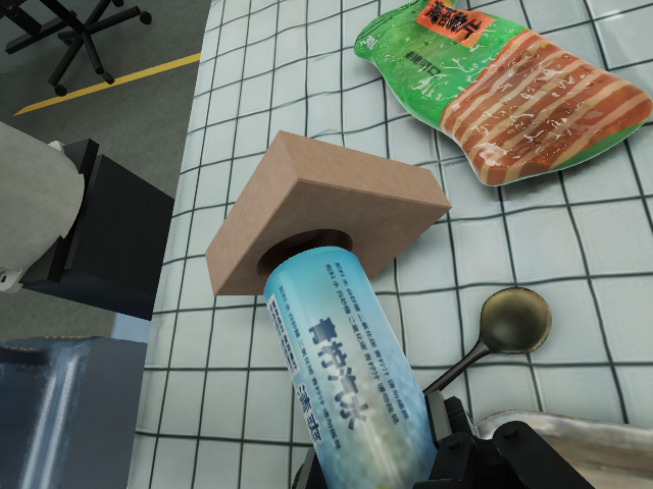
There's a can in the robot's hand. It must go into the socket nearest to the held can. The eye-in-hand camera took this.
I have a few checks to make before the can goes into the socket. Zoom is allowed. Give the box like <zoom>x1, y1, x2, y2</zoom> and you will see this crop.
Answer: <zoom>140, 99, 530, 489</zoom>
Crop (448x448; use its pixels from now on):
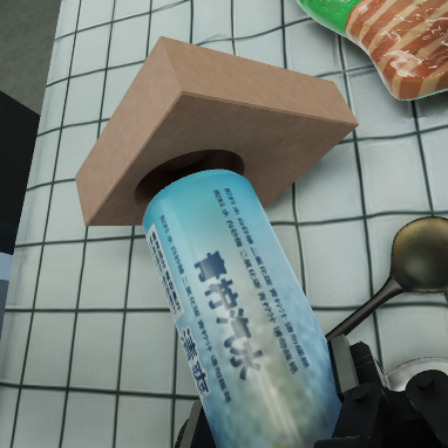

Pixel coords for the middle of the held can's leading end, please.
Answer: (194, 198)

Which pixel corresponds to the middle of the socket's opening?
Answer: (190, 184)

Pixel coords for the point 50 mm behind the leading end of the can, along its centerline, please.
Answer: (235, 298)

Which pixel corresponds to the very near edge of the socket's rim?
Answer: (180, 155)

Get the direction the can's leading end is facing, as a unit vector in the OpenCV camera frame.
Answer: [-0.36, -0.80, 0.47]

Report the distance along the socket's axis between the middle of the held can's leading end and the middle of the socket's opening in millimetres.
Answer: 8 mm

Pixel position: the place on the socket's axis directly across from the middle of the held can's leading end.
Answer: (195, 198)

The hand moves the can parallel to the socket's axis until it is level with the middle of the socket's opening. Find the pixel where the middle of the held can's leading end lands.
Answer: (189, 184)

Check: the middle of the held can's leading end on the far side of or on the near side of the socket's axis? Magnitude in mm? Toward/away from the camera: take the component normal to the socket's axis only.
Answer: 0 mm

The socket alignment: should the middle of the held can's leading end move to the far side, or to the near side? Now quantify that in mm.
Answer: 0 mm

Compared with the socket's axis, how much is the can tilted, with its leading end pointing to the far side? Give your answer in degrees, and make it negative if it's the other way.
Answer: -1

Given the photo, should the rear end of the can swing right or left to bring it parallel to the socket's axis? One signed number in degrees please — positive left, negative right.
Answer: 3

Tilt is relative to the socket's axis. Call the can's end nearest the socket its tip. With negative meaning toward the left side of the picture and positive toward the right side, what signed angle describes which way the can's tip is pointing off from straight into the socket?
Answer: -3°

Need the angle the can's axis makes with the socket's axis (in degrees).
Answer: 3 degrees
